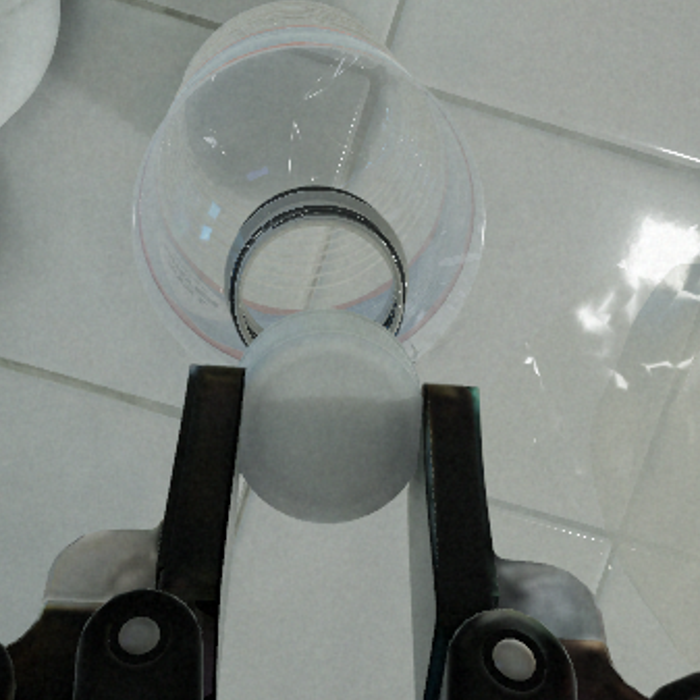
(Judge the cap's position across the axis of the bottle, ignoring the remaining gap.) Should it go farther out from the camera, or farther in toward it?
Farther in toward the camera, 11.0 mm.

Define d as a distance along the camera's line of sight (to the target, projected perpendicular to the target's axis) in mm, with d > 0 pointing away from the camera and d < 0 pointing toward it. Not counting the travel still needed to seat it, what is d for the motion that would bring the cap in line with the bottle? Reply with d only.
-11.0

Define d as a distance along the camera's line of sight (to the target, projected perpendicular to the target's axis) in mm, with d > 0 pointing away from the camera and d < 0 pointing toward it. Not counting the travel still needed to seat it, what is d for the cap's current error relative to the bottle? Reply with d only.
11.0

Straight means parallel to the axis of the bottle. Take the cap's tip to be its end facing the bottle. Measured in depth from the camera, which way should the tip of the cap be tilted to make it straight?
Toward the camera

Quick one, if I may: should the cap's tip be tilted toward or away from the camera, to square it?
Toward
